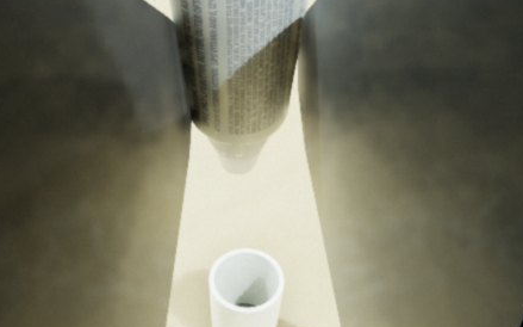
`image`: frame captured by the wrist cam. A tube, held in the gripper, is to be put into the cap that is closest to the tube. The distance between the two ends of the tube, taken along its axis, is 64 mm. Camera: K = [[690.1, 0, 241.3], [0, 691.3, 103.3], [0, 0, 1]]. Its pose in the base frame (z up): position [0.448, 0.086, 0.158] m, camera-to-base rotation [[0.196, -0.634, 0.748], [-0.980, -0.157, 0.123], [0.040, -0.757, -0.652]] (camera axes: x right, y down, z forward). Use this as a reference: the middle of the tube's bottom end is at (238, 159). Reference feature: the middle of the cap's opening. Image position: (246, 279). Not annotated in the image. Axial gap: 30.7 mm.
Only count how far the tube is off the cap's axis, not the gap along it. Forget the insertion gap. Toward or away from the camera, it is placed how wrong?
Too far away from the camera
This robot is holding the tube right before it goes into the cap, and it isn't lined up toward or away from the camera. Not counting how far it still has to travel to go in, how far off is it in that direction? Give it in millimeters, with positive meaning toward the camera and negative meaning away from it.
-3 mm
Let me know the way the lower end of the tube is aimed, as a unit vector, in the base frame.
[0.20, 0.01, -0.98]
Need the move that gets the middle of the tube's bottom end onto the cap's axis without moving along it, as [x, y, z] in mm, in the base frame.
[-2.3, -3.4, 0.0]
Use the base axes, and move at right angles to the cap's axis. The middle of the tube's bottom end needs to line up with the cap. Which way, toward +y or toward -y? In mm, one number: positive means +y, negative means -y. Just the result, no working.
-3
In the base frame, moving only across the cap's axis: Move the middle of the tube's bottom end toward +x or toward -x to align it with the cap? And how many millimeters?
2 mm -x
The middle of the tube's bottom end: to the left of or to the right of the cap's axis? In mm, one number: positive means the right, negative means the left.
-3
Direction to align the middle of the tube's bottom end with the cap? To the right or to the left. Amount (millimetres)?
3 mm right
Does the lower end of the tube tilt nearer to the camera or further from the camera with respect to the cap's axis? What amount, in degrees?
12° further
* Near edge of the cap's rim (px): (245, 307)
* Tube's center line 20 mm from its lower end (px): (239, 86)
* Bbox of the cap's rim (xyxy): [214, 253, 278, 306]
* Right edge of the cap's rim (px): (279, 281)
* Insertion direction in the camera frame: [-0.04, 0.76, 0.65]
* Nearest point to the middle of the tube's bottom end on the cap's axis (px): (254, 172)
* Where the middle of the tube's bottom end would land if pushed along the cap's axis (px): (232, 266)
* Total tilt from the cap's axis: 12°
